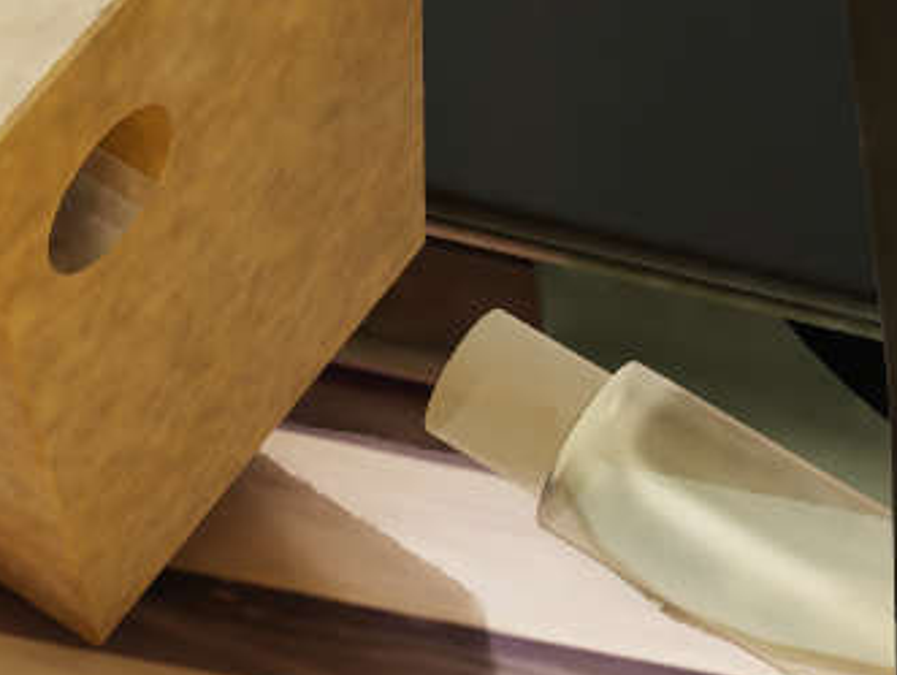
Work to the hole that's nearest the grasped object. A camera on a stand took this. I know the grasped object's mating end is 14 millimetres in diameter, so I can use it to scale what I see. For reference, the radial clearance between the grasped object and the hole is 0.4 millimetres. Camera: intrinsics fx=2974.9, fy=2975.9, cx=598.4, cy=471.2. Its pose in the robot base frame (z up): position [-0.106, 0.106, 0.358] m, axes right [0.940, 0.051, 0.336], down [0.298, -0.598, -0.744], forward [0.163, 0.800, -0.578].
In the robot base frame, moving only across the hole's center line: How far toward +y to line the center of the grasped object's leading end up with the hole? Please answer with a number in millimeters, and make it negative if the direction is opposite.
-3.2
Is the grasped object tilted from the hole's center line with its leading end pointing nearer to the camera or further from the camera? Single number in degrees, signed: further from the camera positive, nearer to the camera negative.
0.6
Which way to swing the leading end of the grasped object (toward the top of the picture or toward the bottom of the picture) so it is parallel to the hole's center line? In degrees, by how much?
1.3° up
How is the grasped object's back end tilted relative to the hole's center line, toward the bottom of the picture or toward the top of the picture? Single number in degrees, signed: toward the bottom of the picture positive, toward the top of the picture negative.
-1.3
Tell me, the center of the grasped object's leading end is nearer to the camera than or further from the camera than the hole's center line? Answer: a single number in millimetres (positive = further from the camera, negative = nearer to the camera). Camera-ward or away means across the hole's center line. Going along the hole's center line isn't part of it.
2.4
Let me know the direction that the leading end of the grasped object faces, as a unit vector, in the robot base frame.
[-0.91, 0.42, -0.02]
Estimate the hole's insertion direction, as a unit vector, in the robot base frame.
[-0.90, 0.43, 0.00]
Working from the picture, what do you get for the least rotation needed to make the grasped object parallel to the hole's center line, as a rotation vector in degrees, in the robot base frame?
[1, 1, 0]
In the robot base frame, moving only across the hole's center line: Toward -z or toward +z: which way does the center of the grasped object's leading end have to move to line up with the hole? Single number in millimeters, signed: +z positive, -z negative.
-0.8
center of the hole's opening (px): (110, 190)
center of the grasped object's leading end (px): (464, 370)
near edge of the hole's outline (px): (77, 170)
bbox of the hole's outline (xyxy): [47, 104, 171, 275]
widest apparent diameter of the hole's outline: 197 px
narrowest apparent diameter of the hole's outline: 74 px
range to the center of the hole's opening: 22.6 cm
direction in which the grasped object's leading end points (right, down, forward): [-0.84, -0.50, 0.20]
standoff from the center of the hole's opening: 29.8 mm
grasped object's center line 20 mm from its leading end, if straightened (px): (691, 514)
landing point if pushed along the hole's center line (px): (140, 165)
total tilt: 1.4°
